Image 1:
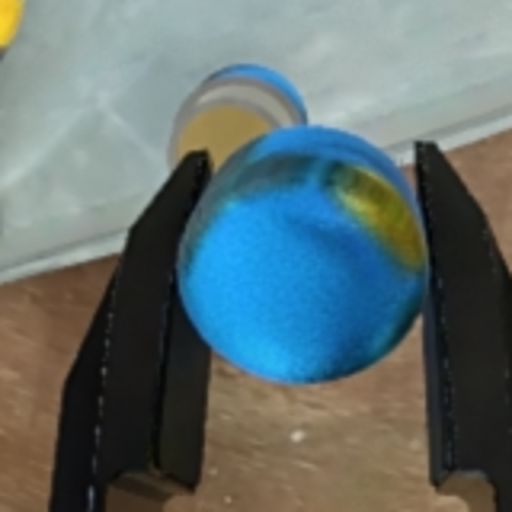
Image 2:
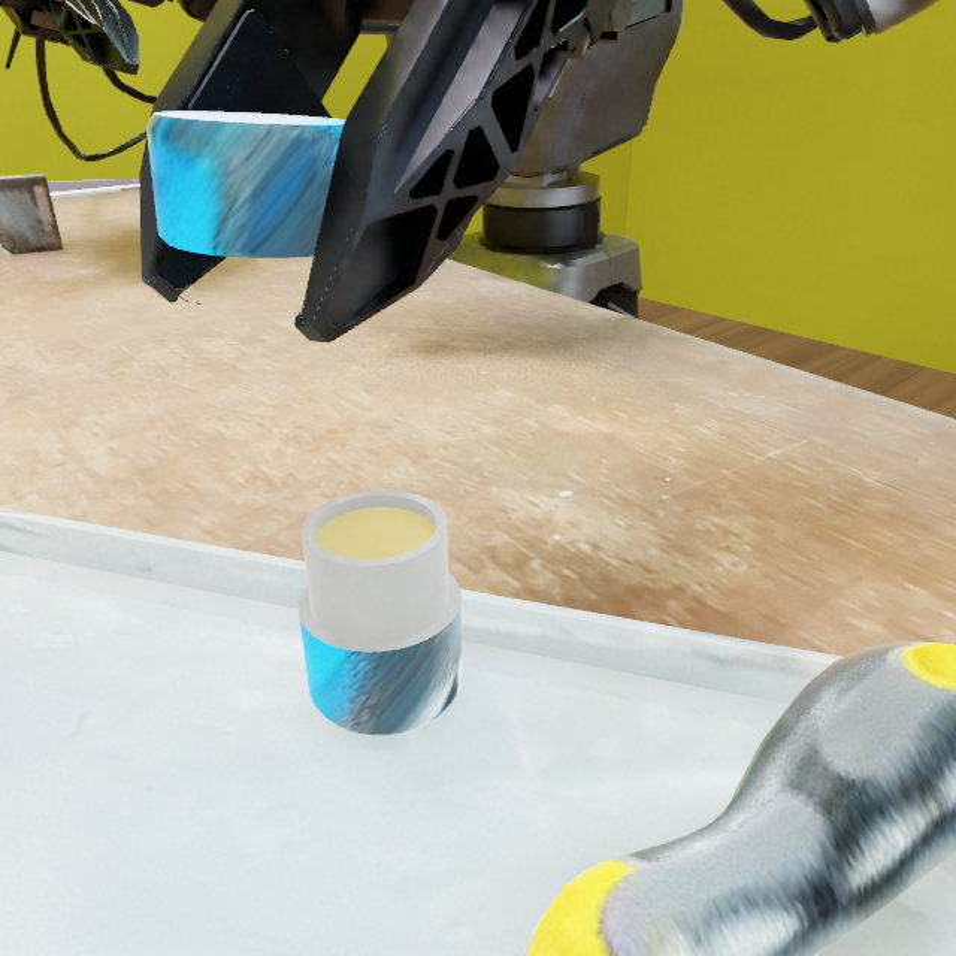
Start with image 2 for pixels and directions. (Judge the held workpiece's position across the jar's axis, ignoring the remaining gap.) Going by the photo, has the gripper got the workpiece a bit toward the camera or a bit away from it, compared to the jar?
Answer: A bit away from the camera, 12 mm.

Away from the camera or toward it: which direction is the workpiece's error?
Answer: Away from the camera.

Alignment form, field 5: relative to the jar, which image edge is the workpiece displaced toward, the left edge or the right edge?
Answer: Left edge

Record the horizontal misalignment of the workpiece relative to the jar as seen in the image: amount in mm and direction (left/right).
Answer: 14 mm left

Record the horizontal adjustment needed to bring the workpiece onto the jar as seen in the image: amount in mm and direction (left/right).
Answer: 14 mm right

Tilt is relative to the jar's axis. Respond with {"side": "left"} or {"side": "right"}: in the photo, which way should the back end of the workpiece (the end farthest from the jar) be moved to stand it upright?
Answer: {"side": "left"}
